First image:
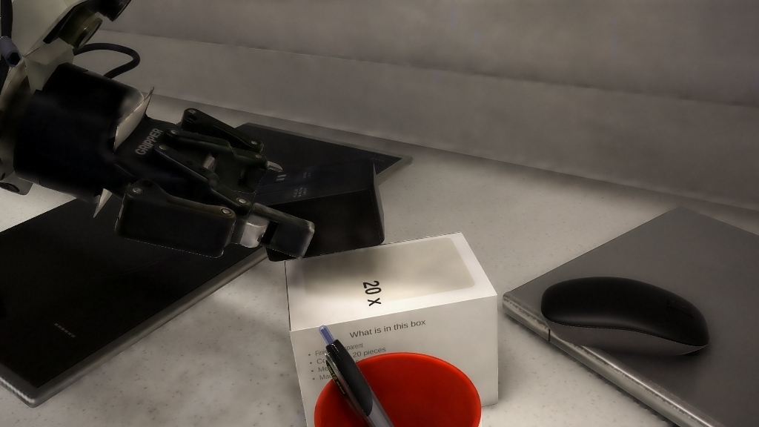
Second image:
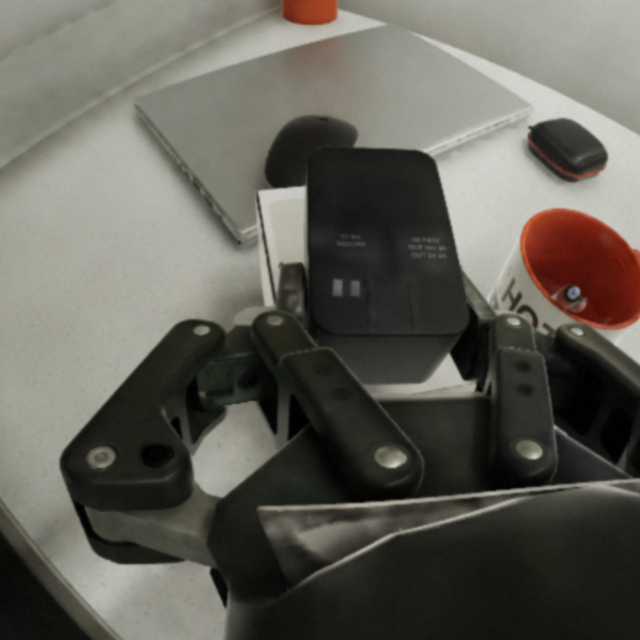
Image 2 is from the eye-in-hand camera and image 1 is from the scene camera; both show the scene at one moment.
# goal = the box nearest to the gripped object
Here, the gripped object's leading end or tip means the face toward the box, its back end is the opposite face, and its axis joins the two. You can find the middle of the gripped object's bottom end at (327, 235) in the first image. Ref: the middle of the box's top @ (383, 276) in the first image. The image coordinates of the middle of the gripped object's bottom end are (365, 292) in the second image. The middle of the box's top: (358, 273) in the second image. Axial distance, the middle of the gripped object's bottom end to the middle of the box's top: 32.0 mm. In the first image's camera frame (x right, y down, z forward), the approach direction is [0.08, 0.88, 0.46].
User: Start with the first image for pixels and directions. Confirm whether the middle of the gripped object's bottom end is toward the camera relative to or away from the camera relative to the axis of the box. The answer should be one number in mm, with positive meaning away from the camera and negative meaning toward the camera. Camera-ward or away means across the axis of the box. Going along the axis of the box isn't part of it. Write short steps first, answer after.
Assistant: The first image: leading end at (327, 235), box at (383, 276)
The second image: leading end at (365, 292), box at (358, 273)
Let g be the gap along the axis, d the offset away from the first image's camera, and s the offset to the right in the first image
s ≈ -33.6 mm
In the first image it looks 29.4 mm out along the axis: 0.84 g + 0.54 d + 0.02 s = 29.4
In the second image it looks 4.2 mm across the axis (right is positive): -0.95 d - 0.3 s = 4.2
Solving: g = 31.8 mm, d = 6.2 mm
Answer: 6.2

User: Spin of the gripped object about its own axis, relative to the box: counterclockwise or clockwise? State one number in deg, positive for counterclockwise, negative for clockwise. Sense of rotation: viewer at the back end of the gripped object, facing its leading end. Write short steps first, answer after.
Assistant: Across its leading end, its midline runs from (271, 244) to (384, 226)
Matched to the box, that would run from (270, 249) to (383, 222)
So it's rolled about 10° clockwise
Answer: -10

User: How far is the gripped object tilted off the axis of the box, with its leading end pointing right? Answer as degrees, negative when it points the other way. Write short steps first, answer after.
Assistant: Leading end at (327, 235)
30 mm back along its center line: (317, 195)
If it were straight, that would be at (321, 194)
The difference has a component of 4.4 px left
At about 1.59 px/mm, that's 4.4 / 1.59 = 2.8 mm
Its back end leans asin(2.8 / 30) = 5° that way, so its leading end points right
Answer: 5

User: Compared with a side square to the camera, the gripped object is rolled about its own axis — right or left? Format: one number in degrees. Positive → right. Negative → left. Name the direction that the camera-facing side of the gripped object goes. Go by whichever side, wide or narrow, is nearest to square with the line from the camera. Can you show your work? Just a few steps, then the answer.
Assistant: Across its leading end, its midline runs from (271, 244) to (384, 226)
Square to the camera, that would run from (270, 249) to (383, 221)
So it's rolled about 10° left
Answer: -10

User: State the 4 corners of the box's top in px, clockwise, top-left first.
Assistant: (282, 259), (461, 230), (499, 294), (289, 331)

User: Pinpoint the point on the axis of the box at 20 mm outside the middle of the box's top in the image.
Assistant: (381, 250)

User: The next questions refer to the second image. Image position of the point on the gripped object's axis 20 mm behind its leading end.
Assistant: (373, 263)

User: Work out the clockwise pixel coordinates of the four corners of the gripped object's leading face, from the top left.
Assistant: (303, 214), (413, 217), (436, 384), (303, 385)

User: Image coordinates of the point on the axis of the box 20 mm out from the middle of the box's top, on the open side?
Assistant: (363, 246)

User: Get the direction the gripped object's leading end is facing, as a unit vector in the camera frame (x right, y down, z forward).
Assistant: [0.05, 0.53, 0.85]

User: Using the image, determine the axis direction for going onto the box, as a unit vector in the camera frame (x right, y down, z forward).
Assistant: [0.04, 0.60, 0.80]

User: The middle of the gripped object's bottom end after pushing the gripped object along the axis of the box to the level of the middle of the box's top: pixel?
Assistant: (355, 335)

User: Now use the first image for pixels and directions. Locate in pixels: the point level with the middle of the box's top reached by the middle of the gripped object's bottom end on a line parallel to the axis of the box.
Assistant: (333, 277)

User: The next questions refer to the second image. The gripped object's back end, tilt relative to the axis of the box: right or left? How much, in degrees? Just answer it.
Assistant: right, 1°
